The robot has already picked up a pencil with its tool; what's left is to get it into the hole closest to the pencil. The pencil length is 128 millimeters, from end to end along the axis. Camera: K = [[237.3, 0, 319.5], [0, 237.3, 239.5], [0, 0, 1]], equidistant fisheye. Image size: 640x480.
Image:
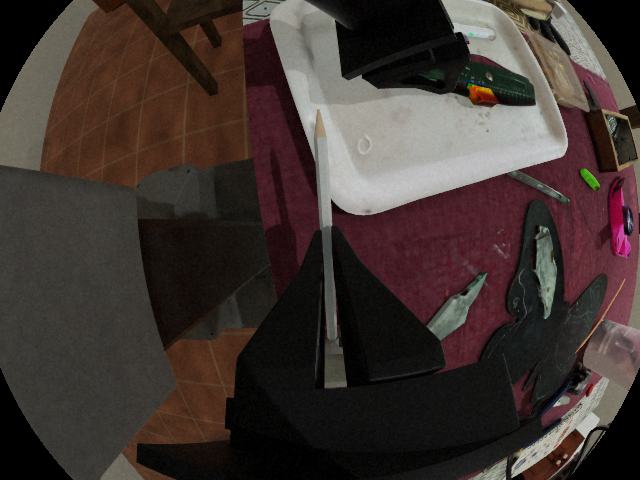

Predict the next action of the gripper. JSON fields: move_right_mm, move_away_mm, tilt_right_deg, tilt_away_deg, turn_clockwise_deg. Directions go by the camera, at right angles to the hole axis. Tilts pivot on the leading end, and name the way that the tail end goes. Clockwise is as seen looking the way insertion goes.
{"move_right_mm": 7.0, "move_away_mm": -4.2, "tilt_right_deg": 1, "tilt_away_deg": 1, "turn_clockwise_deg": 0}
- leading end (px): [332, 336]
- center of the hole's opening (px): [343, 342]
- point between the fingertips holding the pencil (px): [326, 237]
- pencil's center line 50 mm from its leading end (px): [328, 264]
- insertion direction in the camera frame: [0.04, 0.95, 0.30]
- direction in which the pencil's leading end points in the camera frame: [0.07, 0.95, 0.31]
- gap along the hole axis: 1 mm
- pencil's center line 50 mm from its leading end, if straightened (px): [330, 264]
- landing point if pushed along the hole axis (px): [332, 337]
